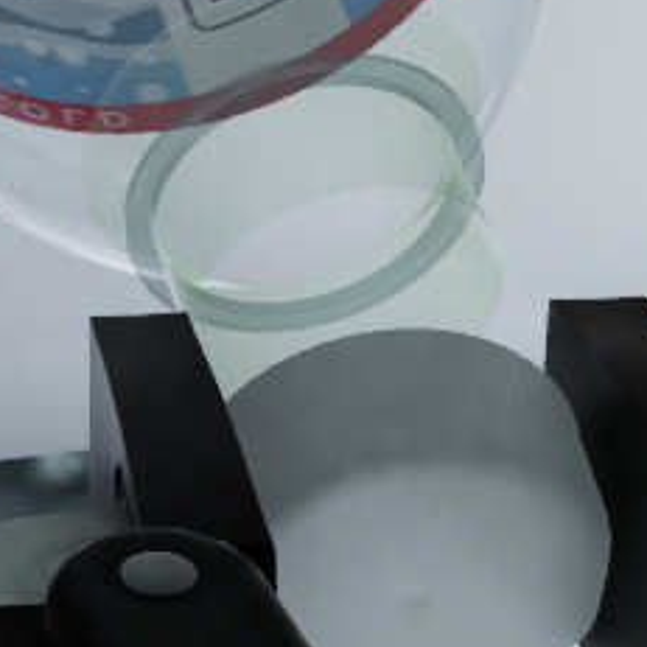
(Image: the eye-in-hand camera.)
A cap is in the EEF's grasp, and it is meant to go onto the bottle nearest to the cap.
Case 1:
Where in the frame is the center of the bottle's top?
[307, 206]

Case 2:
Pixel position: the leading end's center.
[381, 477]

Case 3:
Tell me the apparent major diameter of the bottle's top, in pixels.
371 px

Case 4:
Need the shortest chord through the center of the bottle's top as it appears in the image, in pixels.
254 px

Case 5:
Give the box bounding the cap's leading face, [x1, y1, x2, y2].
[185, 328, 579, 612]

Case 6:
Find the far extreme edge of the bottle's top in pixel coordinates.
[349, 320]

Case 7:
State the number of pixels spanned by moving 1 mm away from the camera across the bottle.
9.0

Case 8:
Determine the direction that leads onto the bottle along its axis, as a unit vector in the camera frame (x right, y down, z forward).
[-0.15, -0.65, 0.74]

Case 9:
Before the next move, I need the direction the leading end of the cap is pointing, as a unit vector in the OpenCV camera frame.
[-0.05, -0.59, 0.81]

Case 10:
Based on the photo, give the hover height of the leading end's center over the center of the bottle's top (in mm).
25.1 mm

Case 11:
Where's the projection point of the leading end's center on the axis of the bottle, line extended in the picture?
[401, 453]

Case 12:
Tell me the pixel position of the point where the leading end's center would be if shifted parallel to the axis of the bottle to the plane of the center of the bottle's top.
[289, 230]

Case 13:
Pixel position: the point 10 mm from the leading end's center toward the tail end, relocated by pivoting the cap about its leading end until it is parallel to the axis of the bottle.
[424, 592]

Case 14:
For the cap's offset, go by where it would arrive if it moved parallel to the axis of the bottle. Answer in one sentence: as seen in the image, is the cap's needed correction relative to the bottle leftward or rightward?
Its needed correction is rightward.

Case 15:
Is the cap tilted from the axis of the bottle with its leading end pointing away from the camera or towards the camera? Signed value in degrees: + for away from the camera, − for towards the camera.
7

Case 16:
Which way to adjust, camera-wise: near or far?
Near.
